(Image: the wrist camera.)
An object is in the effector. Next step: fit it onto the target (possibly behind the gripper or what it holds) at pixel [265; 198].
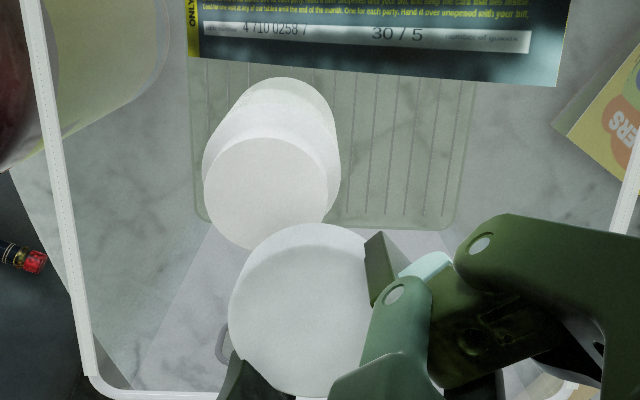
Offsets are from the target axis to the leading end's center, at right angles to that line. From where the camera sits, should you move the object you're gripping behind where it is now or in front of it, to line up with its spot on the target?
In front
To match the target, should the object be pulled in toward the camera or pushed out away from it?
Pulled in
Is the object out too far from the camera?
Yes
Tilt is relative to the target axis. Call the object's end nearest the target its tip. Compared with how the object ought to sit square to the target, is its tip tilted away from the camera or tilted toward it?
Away from the camera
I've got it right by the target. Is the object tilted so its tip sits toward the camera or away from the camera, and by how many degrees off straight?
Tip away from the camera, 6°
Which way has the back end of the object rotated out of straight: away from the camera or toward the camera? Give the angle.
Toward the camera, 6°
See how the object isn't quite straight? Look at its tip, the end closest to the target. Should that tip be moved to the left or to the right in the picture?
Left
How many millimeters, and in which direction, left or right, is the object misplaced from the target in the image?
18.7 mm, right
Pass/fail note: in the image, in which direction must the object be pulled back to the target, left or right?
Left
